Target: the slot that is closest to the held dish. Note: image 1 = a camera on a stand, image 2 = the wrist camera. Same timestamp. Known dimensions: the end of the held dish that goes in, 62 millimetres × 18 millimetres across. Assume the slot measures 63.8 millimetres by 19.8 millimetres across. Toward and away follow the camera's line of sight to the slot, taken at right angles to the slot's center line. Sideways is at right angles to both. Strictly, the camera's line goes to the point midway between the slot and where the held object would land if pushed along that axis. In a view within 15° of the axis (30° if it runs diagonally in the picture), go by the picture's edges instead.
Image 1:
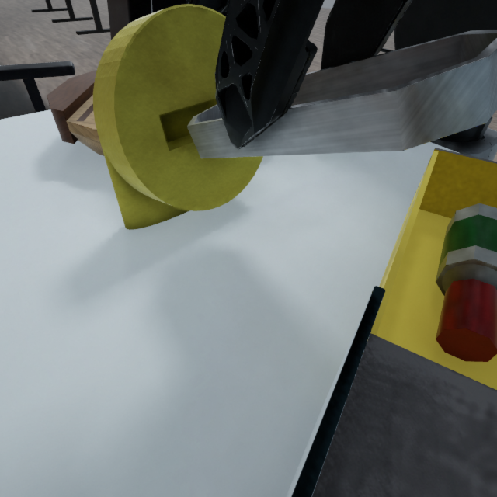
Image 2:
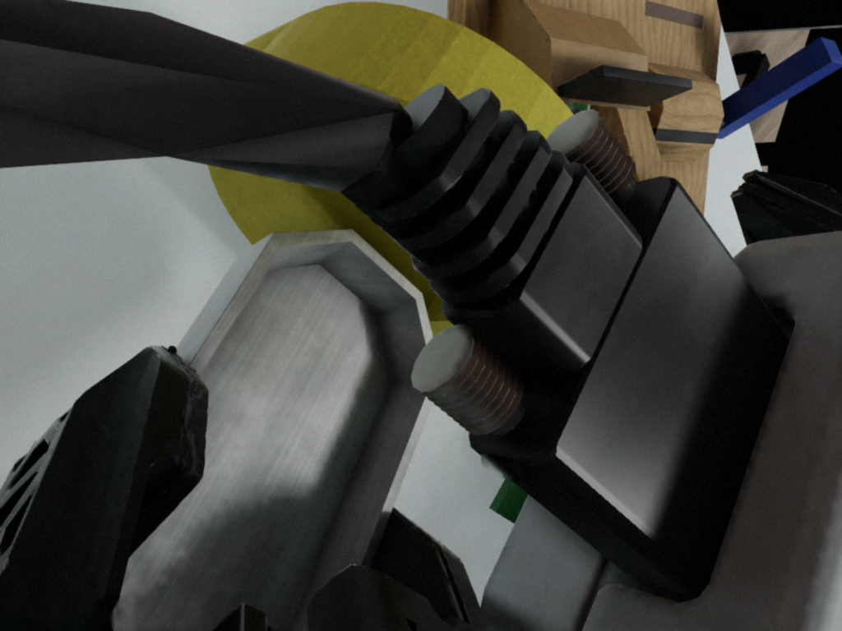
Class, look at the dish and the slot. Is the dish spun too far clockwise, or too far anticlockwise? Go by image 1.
anticlockwise
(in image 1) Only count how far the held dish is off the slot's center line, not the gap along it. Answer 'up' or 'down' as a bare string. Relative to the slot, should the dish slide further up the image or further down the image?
up
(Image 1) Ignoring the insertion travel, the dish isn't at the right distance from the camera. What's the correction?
Bring it closer to the camera.
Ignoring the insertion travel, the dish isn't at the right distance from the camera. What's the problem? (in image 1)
It's too far from the camera.
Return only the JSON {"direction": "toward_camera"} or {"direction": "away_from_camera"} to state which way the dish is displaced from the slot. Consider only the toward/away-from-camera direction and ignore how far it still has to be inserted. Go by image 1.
{"direction": "away_from_camera"}
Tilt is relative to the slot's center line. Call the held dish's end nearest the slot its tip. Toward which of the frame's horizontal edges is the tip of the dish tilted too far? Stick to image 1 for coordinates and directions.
Toward the bottom edge
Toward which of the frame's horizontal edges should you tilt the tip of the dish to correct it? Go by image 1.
Toward the top edge
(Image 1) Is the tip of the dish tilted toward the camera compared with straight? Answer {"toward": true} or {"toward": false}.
{"toward": false}
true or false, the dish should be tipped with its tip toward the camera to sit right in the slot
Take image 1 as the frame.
true
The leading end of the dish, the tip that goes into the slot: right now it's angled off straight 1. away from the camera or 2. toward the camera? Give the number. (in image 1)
1
